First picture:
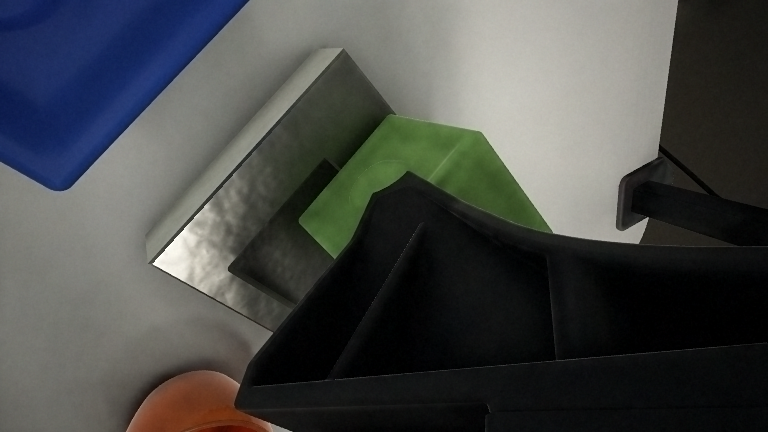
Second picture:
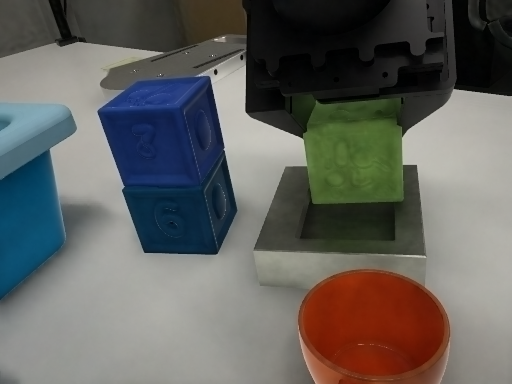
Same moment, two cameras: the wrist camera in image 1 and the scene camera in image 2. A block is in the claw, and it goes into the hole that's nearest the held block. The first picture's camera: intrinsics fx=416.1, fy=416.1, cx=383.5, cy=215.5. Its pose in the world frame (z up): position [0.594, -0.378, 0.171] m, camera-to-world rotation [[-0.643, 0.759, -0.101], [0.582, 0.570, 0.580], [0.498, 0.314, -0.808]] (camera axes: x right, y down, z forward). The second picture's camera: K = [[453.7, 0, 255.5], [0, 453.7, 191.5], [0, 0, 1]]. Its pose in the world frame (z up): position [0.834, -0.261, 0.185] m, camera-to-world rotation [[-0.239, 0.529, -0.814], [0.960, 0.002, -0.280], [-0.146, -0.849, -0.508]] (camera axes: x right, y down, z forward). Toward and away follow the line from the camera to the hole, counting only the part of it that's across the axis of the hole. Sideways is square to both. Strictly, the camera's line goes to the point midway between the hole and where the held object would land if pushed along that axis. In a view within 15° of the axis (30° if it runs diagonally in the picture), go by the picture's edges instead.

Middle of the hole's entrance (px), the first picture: (327, 249)
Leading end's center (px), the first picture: (386, 206)
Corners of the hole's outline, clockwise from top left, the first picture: (327, 153), (408, 234), (327, 332), (225, 269)
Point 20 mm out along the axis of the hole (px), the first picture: (348, 270)
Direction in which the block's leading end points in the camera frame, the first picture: [-0.48, -0.30, 0.83]
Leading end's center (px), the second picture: (358, 180)
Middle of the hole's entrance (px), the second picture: (347, 211)
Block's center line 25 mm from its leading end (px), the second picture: (356, 146)
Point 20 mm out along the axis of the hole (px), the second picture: (345, 183)
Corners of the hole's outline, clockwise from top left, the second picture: (308, 187), (394, 187), (395, 241), (294, 238)
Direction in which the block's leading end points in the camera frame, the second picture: [0.18, 0.85, 0.50]
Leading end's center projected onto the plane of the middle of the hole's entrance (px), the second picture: (358, 186)
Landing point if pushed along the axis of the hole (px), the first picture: (381, 203)
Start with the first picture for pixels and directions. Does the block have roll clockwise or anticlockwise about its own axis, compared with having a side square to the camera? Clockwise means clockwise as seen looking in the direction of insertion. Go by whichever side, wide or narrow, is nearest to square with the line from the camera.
Clockwise
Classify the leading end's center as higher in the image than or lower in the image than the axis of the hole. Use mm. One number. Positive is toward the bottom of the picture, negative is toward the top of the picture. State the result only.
-28.9
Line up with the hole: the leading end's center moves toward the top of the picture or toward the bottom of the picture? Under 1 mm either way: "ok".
Down
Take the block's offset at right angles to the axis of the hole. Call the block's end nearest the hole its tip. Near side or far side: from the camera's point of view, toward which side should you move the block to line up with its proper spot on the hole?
Near side
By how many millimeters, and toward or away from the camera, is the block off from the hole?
7.3 mm away from the camera.
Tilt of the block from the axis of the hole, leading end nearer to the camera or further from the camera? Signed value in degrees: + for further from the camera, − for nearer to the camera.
+1.9
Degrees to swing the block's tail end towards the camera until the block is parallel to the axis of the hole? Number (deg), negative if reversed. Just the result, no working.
-1.9
